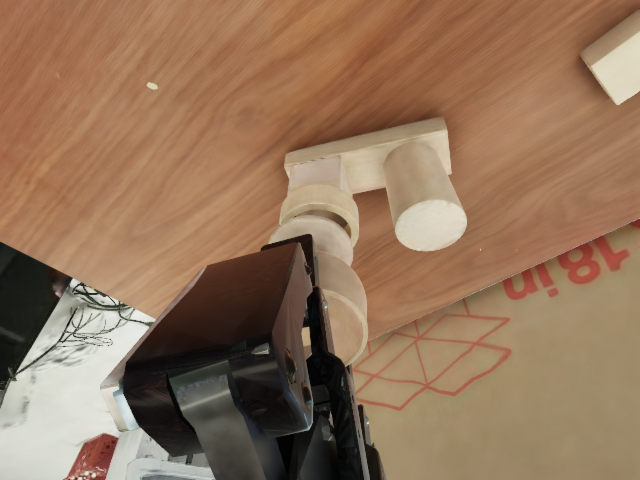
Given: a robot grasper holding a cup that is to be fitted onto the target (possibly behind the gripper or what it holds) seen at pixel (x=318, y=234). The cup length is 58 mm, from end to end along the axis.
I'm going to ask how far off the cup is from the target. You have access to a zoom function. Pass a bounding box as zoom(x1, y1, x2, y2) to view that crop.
zoom(130, 110, 430, 410)
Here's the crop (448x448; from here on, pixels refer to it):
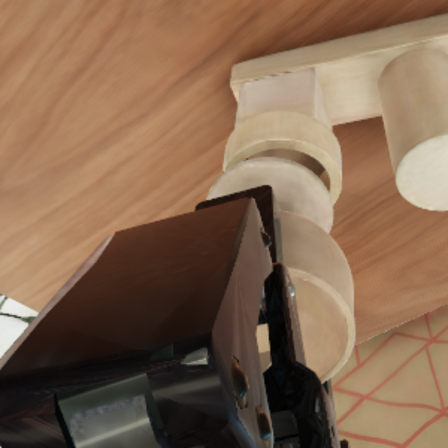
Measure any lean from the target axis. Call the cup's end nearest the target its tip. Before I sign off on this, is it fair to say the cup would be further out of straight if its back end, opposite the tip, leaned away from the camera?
No
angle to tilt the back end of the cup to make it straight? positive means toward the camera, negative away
-12.9°
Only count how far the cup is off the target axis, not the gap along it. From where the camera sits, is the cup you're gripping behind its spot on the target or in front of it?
Behind
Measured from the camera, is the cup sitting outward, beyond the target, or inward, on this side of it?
Outward
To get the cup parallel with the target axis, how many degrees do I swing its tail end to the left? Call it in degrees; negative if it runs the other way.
1.0
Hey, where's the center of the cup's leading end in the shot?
(269, 210)
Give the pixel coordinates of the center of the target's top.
(281, 185)
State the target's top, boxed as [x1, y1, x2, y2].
[221, 139, 342, 225]
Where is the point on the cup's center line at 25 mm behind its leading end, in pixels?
(267, 257)
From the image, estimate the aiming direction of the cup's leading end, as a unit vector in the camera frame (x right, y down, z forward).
[0.00, -0.54, 0.84]
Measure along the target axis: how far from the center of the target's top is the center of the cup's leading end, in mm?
9.9 mm
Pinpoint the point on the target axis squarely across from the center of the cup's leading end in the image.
(280, 206)
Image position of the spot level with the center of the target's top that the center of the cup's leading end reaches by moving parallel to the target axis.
(270, 189)
